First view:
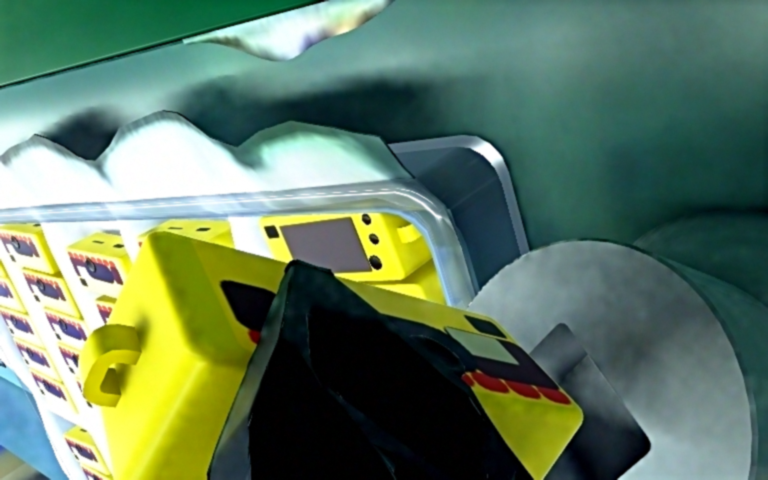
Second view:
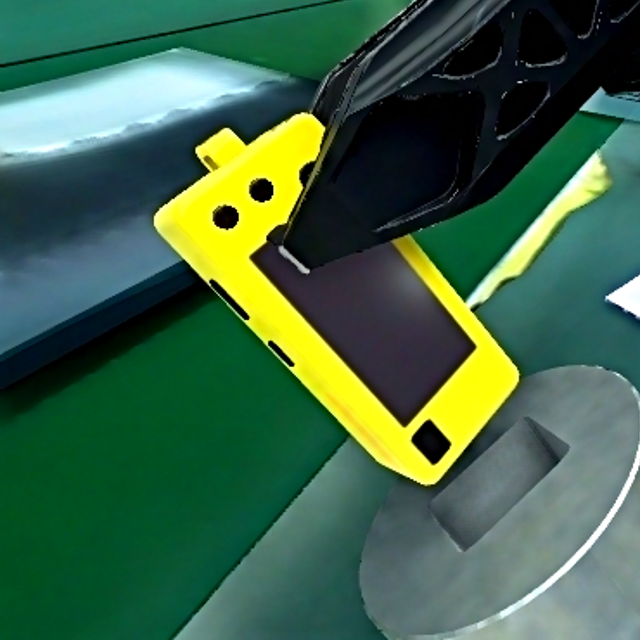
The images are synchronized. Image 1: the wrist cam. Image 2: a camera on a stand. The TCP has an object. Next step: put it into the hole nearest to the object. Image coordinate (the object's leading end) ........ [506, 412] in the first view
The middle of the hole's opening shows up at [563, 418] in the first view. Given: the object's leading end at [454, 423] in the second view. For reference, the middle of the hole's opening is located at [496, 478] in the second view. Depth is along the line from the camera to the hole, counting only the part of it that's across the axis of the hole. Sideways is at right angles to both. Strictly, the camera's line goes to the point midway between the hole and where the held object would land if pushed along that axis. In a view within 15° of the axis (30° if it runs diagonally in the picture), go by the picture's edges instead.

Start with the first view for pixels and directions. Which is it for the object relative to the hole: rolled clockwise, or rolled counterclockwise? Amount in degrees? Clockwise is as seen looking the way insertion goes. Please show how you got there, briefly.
Across its leading end, its midline runs from [475, 460] to [540, 361]
Matched to the hole, that would run from [469, 450] to [547, 371]
So it's rolled about 12° counterclockwise
=> 12° counterclockwise
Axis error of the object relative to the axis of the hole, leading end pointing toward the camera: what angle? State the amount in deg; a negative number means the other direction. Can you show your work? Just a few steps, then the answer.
If it were straight, the object would be seen about 39° from end-on
It's seen about 42° from end-on
Its tail end leans 42 - 39 = 3° away from the camera, so its leading end points toward the camera
=> 3
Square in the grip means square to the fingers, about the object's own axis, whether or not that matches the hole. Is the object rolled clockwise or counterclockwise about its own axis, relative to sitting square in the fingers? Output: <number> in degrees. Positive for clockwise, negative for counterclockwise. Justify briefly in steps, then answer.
Across its leading end, its midline runs from [475, 460] to [540, 361]
Square in the fingers, that would run from [468, 448] to [548, 372]
So it's rolled about 14° counterclockwise
=> -14
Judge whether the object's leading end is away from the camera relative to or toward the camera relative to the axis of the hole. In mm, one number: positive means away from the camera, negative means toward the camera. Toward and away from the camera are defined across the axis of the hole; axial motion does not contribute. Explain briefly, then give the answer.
The first view: leading end at [506, 412], hole at [563, 418]
The second view: leading end at [454, 423], hole at [496, 478]
Let g be the gap along the axis, d the offset away from the first view's camera, and s the offset downward in the first view
s ≈ 0.0 mm
In the first view it looks 8.6 mm out along the axis: 0.58 g + 0.82 d = 8.6
In the second view it looks 12.5 mm out along the axis: 0.85 g - 0.42 d - 0.32 s = 12.5
Solving: g = 14.7 mm, d = 0.1 mm
=> 0.1
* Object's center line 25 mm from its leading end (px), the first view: [384, 393]
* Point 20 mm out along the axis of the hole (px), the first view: [485, 410]
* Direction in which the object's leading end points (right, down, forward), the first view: [0.77, 0.25, 0.59]
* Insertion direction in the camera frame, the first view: [0.75, 0.22, 0.63]
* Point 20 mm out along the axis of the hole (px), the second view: [439, 403]
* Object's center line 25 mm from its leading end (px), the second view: [369, 327]
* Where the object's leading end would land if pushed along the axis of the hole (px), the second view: [496, 478]
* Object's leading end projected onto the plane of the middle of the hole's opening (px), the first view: [562, 417]
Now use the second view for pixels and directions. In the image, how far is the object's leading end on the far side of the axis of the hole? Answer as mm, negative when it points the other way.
-0.1
